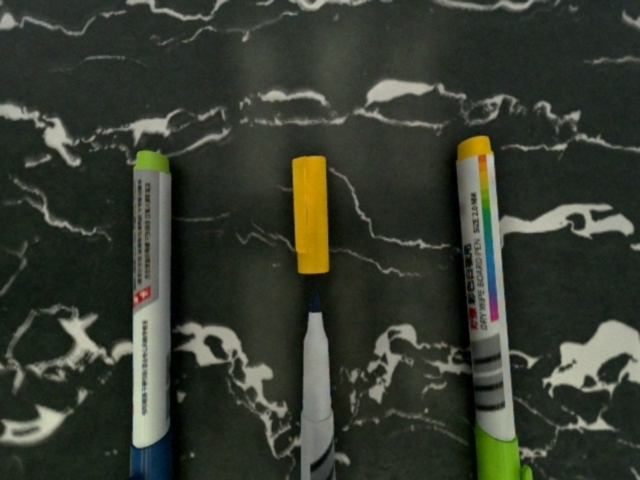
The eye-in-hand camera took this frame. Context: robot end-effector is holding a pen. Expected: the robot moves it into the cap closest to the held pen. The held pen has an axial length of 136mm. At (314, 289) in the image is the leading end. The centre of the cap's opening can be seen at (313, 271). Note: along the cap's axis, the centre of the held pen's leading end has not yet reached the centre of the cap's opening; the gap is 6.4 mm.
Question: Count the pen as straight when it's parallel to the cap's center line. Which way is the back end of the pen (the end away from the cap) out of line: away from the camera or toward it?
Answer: Toward it
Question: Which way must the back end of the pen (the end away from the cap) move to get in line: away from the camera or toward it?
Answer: Away from the camera
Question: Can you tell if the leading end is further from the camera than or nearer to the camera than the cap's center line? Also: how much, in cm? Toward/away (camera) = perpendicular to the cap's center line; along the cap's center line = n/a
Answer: Can't tell exactly from this view: somewhere between 0.60 cm nearer and 0.70 cm further. A closer look or another angle would help.
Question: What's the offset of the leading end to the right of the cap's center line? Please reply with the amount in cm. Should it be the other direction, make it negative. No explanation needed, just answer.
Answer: 0.02
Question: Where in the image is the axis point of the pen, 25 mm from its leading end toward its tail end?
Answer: (316, 369)
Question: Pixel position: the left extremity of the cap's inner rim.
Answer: (300, 272)
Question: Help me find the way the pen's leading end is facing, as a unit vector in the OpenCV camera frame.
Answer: [-0.02, -0.97, 0.23]
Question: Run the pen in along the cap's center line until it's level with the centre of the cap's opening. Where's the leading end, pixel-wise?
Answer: (314, 271)
